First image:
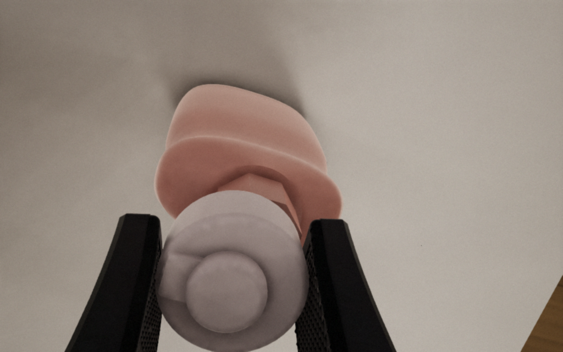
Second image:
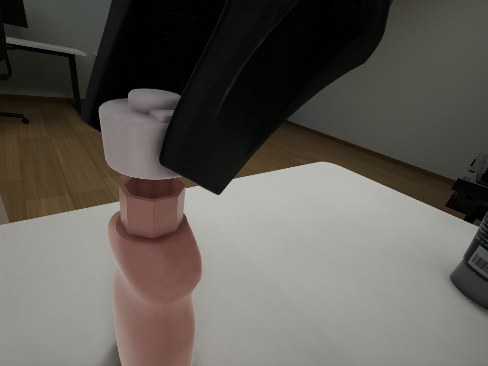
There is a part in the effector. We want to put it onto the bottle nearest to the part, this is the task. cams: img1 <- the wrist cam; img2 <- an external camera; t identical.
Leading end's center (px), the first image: (233, 252)
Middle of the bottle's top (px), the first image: (254, 238)
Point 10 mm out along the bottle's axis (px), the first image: (256, 261)
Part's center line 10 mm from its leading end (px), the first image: (233, 276)
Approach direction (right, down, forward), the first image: [-0.08, -0.32, 0.94]
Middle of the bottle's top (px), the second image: (153, 185)
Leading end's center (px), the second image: (156, 159)
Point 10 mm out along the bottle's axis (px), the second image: (153, 156)
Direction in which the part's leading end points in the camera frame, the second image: [-0.16, 0.86, 0.48]
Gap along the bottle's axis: 11 mm
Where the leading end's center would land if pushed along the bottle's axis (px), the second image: (156, 192)
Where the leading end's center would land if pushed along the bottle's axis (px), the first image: (233, 228)
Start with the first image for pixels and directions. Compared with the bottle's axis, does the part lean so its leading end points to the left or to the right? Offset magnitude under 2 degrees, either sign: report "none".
none
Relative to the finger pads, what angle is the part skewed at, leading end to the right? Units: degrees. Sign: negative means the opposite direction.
1.9
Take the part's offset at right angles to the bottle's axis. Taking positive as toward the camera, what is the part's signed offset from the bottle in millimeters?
+3 mm
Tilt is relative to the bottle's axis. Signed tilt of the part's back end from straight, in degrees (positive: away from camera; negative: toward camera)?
-3.1°
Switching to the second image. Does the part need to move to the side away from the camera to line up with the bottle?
Yes
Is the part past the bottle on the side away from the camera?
No
